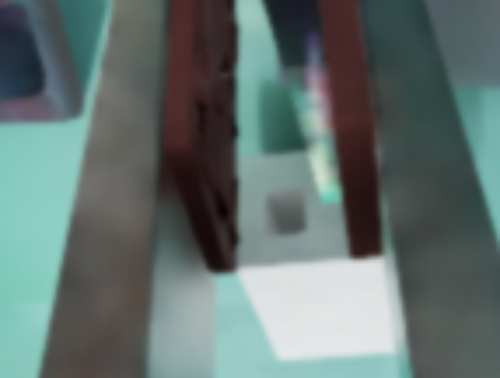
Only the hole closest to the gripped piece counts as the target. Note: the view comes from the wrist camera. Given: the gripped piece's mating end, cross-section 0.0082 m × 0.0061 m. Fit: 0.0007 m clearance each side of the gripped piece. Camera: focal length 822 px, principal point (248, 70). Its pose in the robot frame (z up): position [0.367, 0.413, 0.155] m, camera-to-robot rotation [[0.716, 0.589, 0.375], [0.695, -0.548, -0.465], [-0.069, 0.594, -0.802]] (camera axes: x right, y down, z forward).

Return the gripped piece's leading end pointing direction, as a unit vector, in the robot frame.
[0.77, -0.57, -0.28]

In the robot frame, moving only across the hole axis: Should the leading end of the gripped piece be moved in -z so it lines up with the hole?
yes

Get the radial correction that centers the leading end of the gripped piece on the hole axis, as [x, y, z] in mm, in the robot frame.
[-6.5, -7.6, -2.5]

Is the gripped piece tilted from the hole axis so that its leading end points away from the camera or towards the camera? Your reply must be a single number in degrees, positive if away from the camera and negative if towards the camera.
-1

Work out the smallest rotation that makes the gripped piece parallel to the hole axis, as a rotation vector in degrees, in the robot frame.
[0, 1, 0]

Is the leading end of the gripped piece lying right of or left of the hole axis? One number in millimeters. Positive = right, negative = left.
9.3

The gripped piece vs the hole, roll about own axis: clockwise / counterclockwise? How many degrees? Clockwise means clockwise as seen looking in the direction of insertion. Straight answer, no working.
0°

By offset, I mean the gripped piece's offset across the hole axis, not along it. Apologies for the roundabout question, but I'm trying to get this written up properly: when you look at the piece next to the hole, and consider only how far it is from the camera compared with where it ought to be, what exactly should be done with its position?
Move it farther from the camera
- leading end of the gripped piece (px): (330, 181)
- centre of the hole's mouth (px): (285, 211)
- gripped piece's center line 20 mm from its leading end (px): (317, 116)
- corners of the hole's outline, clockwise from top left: (265, 191), (304, 187), (306, 233), (266, 237)
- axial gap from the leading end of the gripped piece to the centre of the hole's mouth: 15.1 mm
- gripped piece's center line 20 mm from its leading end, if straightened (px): (317, 118)
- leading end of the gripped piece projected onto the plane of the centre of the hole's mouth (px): (338, 220)
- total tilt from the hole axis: 1°
